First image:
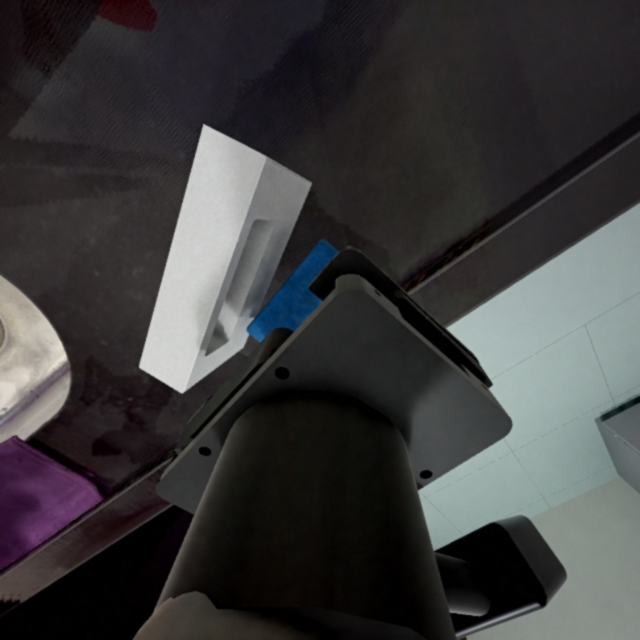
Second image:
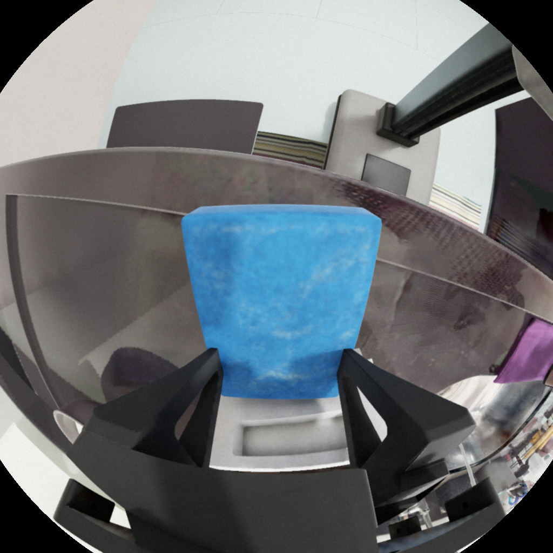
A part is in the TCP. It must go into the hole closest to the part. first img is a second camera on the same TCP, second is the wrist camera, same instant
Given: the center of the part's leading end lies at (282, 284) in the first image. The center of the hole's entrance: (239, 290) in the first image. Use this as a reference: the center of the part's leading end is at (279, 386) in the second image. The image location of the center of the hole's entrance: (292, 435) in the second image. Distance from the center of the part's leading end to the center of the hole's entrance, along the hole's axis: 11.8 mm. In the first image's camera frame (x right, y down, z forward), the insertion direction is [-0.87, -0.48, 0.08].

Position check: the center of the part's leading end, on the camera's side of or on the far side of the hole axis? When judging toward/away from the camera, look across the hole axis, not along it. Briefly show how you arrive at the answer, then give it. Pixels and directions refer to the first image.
The first image: leading end at (282, 284), hole at (239, 290)
The second image: leading end at (279, 386), hole at (292, 435)
Let g be the gap along the axis, d the offset away from the first image's camera, and s the offset downward in the first image
s ≈ -14.7 mm
In the first image it looks 20.3 mm out along the axis: 0.94 g + 0.35 d + 0.02 s = 20.3
In the second image it looks 17.7 mm across the axis (right is positive): 0.9 d + 0.44 s = 17.7
Solving: g = 11.9 mm, d = 26.9 mm
Answer: Far side

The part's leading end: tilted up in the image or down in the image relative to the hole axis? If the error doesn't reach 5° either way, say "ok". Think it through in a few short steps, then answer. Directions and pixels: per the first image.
Leading end at (282, 284)
20 mm back along its center line: (307, 305)
If it were straight, that would be at (311, 300)
The difference has a component of 6.2 px down in the image
At about 1.62 px/mm, that's 6.2 / 1.62 = 3.8 mm
Its rear end leans asin(3.8 / 20) = 11° that way, so its leading end points up in the image
Answer: Up

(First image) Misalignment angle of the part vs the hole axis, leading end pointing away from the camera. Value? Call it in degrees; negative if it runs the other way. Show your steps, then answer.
If it were straight, the part would be seen about 76° from end-on
It's seen about 90° from end-on
Its rear end leans 90 - 76 = 14° away from the camera, so its leading end points towards the camera
Answer: -14
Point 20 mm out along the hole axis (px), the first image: (272, 308)
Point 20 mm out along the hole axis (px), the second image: (284, 428)
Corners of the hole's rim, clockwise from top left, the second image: (234, 420), (352, 406), (359, 445), (232, 455)
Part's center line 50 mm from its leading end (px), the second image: (280, 329)
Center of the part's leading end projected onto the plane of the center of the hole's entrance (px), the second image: (284, 393)
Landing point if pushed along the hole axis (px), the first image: (266, 275)

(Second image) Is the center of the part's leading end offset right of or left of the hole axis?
Left

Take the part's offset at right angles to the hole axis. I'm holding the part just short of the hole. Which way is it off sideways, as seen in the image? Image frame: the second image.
Left.
